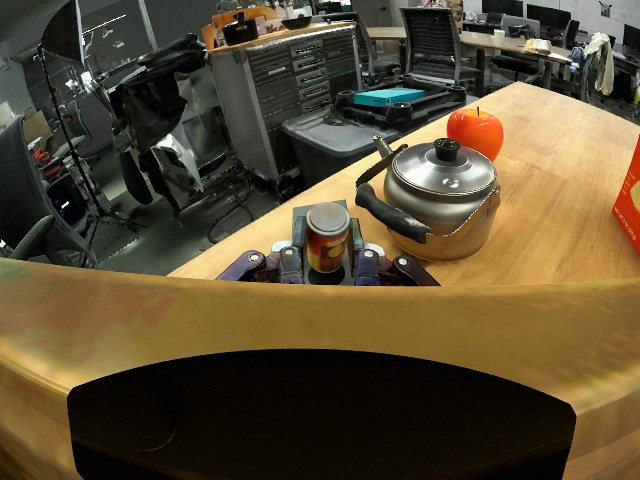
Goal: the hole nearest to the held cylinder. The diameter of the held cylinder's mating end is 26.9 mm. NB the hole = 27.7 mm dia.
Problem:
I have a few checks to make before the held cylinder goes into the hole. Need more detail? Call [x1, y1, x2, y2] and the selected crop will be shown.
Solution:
[240, 190, 390, 340]
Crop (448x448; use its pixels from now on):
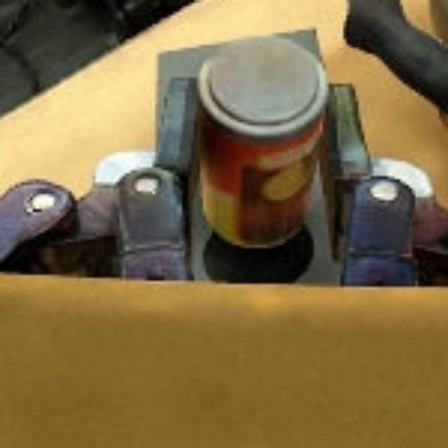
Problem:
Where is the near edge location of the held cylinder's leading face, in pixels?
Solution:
[264, 249]
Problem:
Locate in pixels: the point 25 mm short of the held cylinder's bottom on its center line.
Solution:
[259, 147]
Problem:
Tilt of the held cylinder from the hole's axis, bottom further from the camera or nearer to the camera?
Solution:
further
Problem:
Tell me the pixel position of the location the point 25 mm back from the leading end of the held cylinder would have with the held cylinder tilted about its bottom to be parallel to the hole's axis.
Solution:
[241, 128]
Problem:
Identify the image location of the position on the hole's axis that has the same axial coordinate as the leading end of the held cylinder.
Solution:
[255, 241]
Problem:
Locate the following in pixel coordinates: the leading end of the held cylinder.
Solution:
[256, 203]
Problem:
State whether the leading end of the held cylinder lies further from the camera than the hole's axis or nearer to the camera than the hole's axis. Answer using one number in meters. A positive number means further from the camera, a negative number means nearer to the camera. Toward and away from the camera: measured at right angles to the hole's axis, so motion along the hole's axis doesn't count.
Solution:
0.0129
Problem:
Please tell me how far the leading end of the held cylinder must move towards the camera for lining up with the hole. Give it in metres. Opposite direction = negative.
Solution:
0.0129
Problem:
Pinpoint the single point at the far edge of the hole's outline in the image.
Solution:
[250, 212]
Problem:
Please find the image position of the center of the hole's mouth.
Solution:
[258, 251]
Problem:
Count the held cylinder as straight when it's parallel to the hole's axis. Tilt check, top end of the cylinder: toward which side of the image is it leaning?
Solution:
Right
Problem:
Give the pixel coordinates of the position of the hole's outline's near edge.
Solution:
[266, 294]
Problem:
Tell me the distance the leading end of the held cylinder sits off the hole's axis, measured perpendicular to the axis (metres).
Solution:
0.0131
